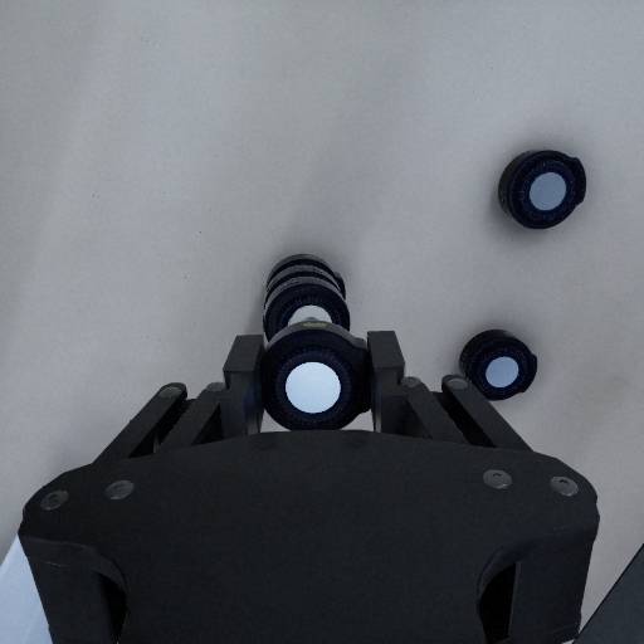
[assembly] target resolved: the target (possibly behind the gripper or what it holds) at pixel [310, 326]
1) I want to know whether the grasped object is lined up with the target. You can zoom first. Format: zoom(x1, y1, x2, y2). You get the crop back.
zoom(240, 280, 430, 470)
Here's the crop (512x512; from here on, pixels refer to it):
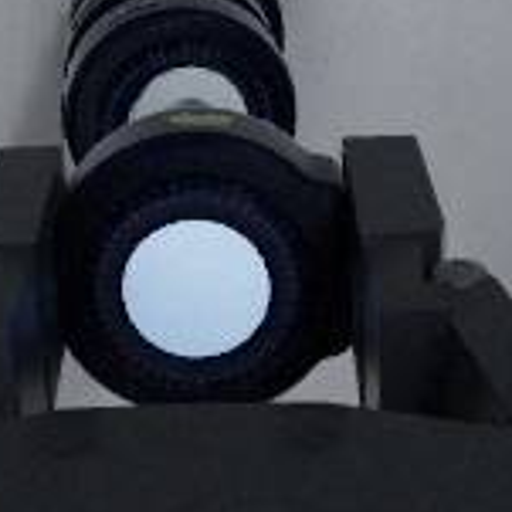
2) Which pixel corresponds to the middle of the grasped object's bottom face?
(208, 243)
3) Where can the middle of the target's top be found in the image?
(190, 124)
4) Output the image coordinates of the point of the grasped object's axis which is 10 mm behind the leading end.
(206, 280)
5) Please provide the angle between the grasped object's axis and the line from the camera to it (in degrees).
21°
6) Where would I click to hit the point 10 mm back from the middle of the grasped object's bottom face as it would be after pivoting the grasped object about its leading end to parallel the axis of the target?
(217, 286)
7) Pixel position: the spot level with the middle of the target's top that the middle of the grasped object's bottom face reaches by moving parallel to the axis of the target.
(184, 123)
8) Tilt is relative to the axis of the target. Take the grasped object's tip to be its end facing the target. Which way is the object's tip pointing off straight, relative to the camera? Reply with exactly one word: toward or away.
away
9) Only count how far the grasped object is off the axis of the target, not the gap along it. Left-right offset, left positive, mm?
0.8 mm
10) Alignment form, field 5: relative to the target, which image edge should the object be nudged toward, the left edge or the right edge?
Right edge
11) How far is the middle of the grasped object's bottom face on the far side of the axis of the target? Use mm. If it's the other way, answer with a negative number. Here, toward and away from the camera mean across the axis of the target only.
-0.3
